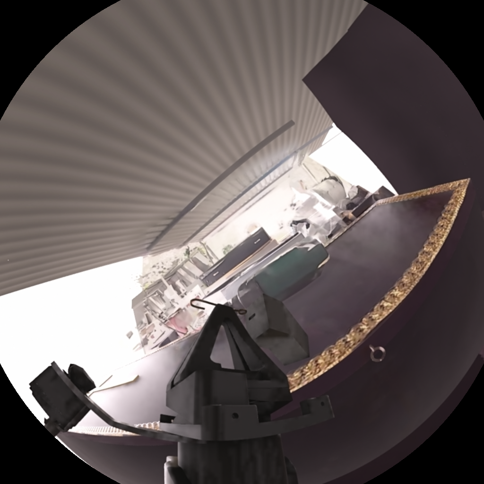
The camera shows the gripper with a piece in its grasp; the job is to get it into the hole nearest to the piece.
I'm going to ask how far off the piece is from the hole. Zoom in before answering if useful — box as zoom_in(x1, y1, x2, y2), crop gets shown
zoom_in(210, 280, 310, 380)
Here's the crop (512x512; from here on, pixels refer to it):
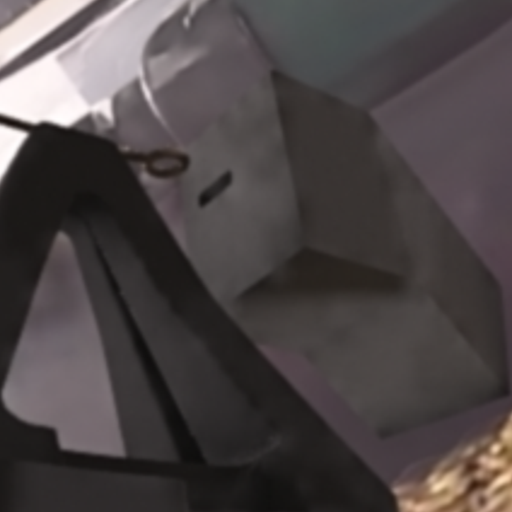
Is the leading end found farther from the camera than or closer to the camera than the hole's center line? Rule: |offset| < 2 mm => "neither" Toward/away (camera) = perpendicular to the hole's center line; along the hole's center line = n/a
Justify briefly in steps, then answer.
Leading end at (187, 167), hole at (215, 189)
Gap along the axis ≈ 6.6 mm
Pushed straight in, it lands at (217, 178)
Its miss has a component of 1.6 px farther from the camera
Scale that way ≈ 3.05 px/mm
Offset = 1.6 / 3.05 = 0.5 mm
=> neither
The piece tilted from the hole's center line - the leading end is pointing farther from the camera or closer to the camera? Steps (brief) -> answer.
If it were straight, the piece would be seen about 59° from end-on
It's seen about 63° from end-on
Its tail end leans 63 - 59 = 4° farther from the camera, so its leading end points closer to the camera
=> Closer
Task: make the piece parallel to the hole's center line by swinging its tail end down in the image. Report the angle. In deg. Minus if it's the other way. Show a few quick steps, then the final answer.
Leading end at (187, 167)
30 mm back along its center line: (25, 130)
If it were straight, that would be at (36, 107)
The difference has a component of 25.5 px down in the image
At about 6.1 px/mm, that's 25.5 / 6.1 = 4.2 mm
Its tail end leans asin(4.2 / 30) = 8° that way, so its leading end points up in the image
=> -8
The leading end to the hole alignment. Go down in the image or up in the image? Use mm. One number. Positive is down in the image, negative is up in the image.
1.8
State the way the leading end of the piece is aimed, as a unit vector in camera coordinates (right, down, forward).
[0.88, 0.34, 0.33]
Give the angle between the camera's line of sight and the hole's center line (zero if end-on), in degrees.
57
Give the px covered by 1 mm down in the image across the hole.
5.6
